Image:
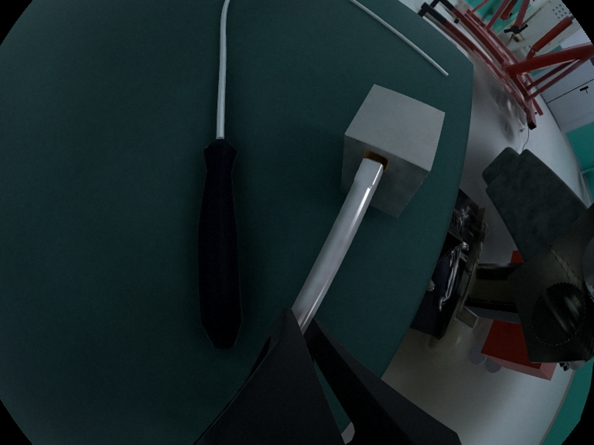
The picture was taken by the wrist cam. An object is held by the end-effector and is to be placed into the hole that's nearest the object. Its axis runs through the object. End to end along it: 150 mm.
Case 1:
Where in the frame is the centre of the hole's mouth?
[375, 161]
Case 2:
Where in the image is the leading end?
[374, 163]
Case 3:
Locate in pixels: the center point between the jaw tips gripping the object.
[294, 322]
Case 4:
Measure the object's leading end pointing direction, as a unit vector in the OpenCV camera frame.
[0.44, -0.89, 0.05]
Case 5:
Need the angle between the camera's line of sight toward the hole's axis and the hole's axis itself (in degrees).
55 deg
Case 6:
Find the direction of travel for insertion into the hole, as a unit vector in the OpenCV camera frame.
[0.49, -0.84, 0.23]
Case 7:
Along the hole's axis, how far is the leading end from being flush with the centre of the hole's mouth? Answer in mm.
1.4 mm
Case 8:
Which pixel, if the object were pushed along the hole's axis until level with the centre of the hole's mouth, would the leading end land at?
[375, 161]
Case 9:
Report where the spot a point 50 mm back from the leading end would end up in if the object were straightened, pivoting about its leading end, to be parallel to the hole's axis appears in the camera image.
[323, 264]
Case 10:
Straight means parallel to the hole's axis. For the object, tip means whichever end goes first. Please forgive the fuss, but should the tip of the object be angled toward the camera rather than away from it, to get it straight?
No
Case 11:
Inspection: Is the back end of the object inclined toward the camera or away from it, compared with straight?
The back end is inclined 11° away from the camera.
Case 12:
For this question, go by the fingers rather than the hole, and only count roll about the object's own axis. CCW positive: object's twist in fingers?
+30°
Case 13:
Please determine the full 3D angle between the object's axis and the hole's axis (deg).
11 deg
